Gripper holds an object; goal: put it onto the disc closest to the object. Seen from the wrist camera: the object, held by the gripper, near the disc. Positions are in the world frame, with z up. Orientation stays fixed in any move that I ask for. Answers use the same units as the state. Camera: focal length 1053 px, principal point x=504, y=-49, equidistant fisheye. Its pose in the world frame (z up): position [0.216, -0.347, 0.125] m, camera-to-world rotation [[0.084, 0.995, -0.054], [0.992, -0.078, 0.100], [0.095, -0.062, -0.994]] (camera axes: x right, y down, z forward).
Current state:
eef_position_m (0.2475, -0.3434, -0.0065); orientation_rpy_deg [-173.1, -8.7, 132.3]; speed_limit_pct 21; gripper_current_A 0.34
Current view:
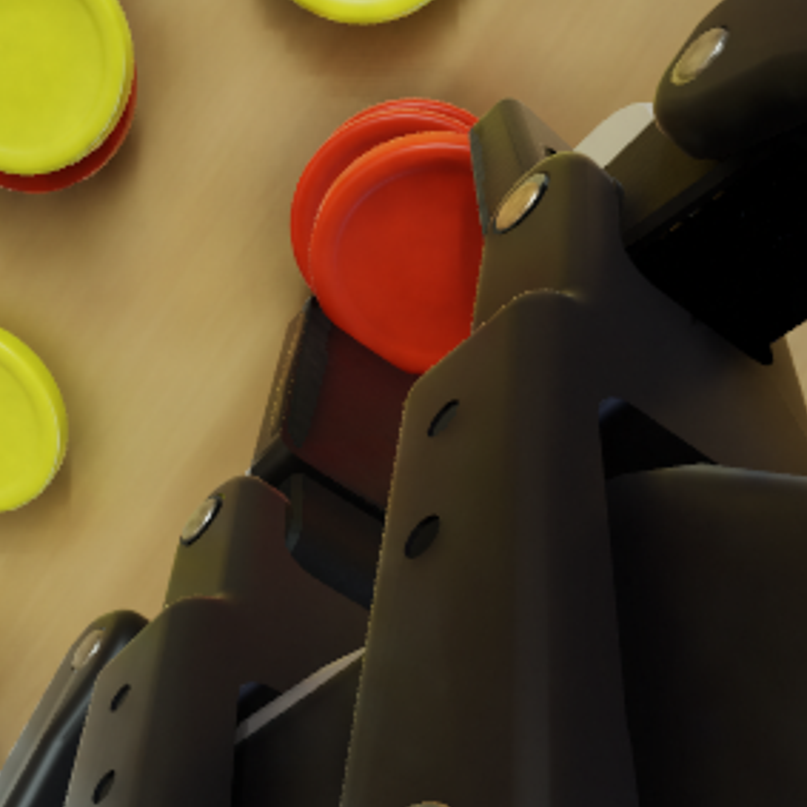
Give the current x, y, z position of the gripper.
(0.2475, -0.3434, -0.0065)
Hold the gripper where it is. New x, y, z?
(0.2475, -0.3434, -0.0065)
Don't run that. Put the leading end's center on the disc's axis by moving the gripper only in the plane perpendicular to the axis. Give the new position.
(0.2464, -0.3473, -0.0065)
